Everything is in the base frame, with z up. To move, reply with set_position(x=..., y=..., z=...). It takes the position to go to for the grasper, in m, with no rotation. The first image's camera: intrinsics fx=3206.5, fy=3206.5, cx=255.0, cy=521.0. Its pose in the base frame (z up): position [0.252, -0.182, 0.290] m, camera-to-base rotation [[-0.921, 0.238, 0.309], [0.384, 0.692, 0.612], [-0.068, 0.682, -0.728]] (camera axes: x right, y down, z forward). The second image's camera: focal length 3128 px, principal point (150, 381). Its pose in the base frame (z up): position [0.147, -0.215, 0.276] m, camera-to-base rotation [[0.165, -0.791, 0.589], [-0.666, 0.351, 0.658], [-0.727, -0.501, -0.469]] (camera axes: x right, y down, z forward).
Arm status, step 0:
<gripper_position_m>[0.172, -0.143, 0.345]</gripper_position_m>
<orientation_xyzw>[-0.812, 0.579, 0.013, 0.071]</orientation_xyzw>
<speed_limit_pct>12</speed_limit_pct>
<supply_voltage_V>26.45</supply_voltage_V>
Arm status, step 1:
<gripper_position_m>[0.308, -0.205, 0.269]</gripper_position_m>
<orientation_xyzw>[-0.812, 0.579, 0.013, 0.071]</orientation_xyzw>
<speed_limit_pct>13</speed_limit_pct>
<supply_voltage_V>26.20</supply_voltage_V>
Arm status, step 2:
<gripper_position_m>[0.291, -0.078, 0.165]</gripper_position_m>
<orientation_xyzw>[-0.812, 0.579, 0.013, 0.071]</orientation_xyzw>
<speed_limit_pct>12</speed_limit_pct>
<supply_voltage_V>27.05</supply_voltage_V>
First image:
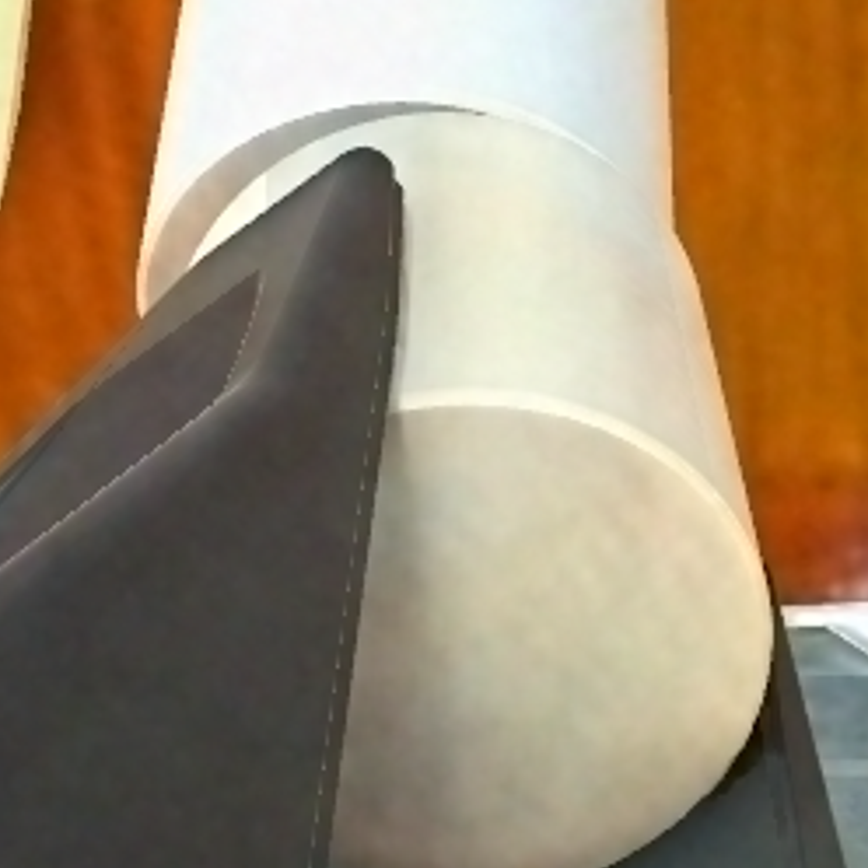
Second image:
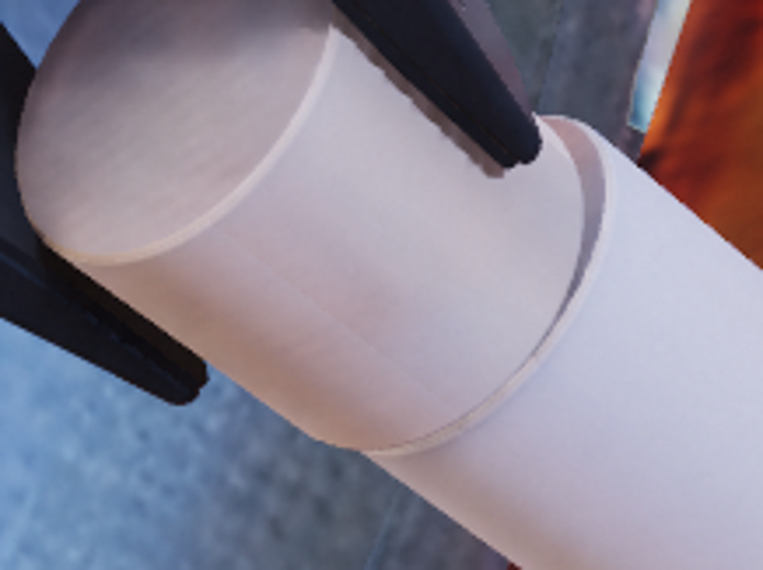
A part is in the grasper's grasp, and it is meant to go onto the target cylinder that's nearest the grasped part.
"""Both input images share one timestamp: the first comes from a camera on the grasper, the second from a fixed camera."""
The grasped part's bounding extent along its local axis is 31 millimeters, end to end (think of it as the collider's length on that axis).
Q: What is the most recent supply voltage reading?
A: 27.05 V
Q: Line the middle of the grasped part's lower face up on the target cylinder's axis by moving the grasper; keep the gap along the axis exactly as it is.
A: set_position(x=0.293, y=-0.078, z=0.165)
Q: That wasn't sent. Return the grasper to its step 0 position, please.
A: set_position(x=0.172, y=-0.143, z=0.345)
